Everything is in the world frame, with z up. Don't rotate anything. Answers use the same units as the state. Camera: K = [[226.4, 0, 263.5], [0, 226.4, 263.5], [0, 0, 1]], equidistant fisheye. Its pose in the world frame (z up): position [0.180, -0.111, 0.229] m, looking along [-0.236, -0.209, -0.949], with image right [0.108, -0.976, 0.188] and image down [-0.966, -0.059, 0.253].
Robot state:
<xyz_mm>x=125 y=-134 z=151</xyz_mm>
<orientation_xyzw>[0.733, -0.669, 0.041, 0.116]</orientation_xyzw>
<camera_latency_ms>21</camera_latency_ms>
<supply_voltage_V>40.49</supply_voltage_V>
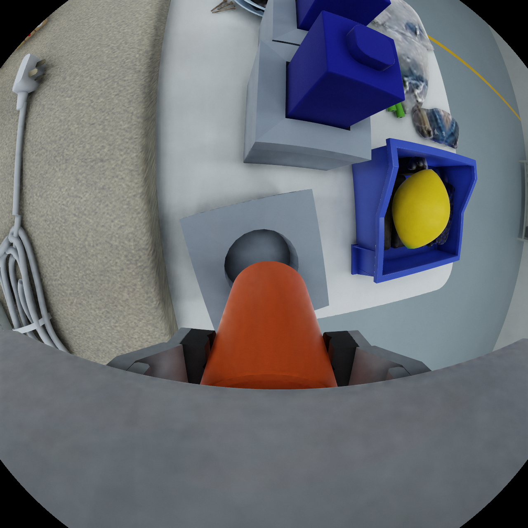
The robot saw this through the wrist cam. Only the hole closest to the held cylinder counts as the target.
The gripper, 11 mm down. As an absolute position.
x=125 y=-134 z=140
